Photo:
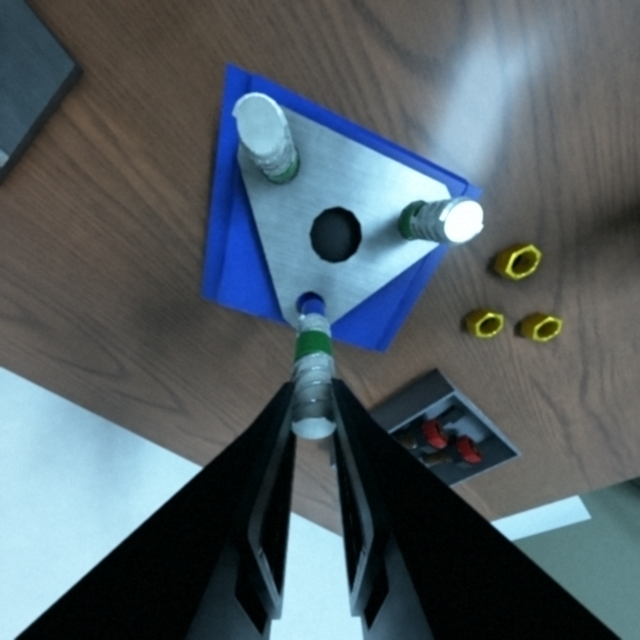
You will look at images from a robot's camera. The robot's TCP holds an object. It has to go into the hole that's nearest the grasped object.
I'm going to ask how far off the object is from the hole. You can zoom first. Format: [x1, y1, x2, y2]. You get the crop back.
[250, 240, 370, 360]
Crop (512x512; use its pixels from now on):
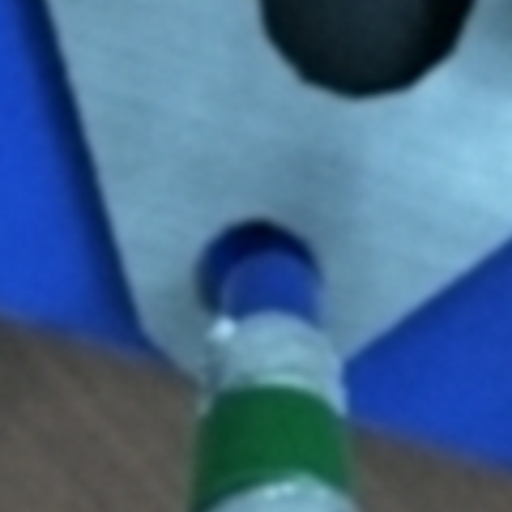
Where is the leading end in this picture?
[271, 284]
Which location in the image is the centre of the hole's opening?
[258, 280]
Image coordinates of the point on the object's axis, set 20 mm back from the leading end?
[271, 355]
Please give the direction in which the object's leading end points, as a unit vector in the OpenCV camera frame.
[-0.02, -0.58, 0.81]
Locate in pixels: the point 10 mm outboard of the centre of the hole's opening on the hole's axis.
[256, 302]
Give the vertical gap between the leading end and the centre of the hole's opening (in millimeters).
10
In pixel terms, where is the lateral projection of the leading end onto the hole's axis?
[256, 302]
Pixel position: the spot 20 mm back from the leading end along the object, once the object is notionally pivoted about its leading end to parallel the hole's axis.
[270, 337]
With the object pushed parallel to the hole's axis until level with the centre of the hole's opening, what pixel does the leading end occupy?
[272, 262]
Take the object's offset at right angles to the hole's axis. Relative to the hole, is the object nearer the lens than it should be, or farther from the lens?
Nearer
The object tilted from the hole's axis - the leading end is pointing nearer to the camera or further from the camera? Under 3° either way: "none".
Nearer
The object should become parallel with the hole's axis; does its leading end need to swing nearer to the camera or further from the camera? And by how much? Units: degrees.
9° further
